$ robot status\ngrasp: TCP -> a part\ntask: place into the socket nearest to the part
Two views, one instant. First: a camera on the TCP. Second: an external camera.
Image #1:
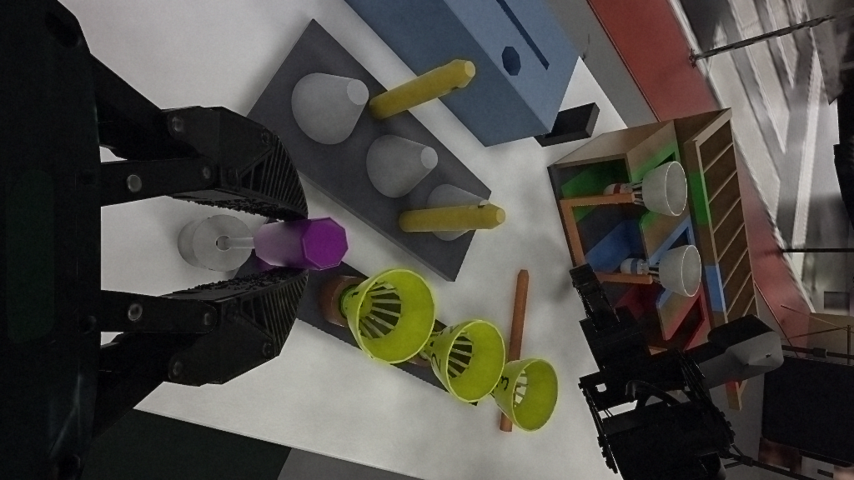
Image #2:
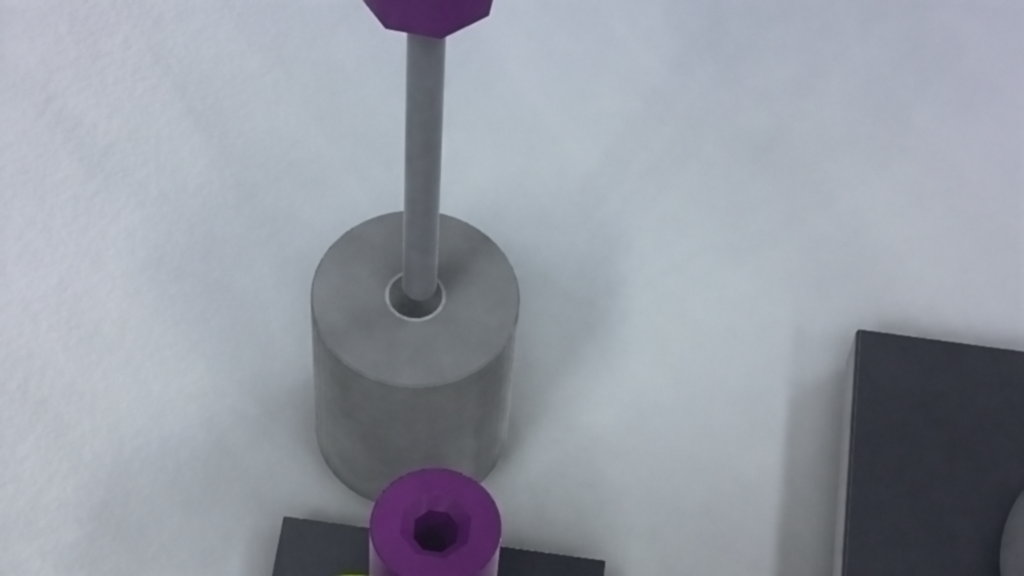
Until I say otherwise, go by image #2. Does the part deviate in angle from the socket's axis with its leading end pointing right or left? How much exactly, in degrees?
0.2 degrees right

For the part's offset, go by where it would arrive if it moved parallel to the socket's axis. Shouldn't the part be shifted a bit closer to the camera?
No
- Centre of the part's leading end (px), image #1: (228, 243)
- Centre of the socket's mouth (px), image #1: (223, 243)
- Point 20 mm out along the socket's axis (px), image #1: (233, 243)
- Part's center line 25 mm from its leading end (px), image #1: (239, 243)
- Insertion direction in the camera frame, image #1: [-0.64, 0.00, 0.77]
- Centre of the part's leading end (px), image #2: (419, 289)
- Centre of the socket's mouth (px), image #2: (415, 295)
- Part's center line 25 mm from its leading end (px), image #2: (421, 208)
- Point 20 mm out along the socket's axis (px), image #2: (417, 232)
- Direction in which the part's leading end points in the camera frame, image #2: [-0.05, 0.54, 0.84]
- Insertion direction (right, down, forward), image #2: [-0.05, 0.53, 0.84]
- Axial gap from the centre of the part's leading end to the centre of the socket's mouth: 4 mm
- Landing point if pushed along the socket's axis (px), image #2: (418, 302)
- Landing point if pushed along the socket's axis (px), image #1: (226, 243)
